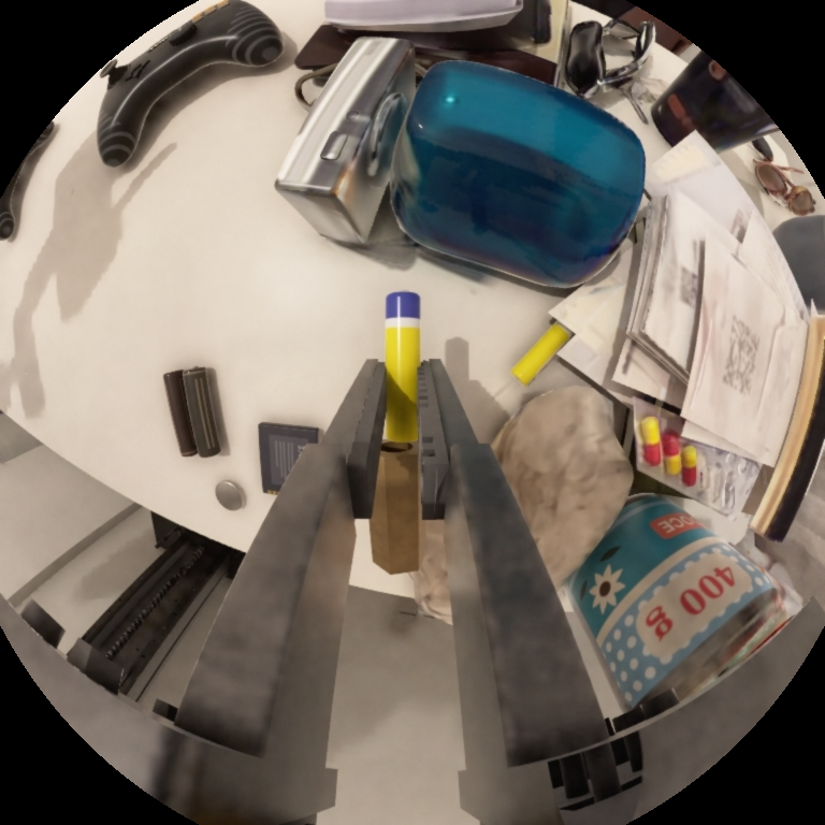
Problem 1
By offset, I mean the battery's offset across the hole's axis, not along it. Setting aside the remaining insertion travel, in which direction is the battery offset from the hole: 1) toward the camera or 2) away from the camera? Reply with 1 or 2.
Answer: 1
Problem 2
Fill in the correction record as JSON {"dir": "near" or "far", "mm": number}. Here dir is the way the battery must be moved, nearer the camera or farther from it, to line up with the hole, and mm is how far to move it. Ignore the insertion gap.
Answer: {"dir": "far", "mm": 3.7}
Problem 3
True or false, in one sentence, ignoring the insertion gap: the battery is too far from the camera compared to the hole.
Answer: False, it is not too far from the camera.
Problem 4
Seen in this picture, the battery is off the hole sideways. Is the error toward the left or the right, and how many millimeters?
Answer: Toward the right, 2.4 mm
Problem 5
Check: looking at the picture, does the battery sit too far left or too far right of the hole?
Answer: Too far right
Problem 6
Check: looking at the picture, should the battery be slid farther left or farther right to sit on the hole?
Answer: Farther left
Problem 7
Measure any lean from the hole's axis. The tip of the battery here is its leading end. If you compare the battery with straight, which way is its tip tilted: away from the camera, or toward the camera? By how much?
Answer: Toward the camera, 4 degrees
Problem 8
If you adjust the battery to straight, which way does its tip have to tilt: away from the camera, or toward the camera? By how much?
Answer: Away from the camera, 4 degrees
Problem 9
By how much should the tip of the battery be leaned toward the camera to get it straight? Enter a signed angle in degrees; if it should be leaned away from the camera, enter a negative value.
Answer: -4°
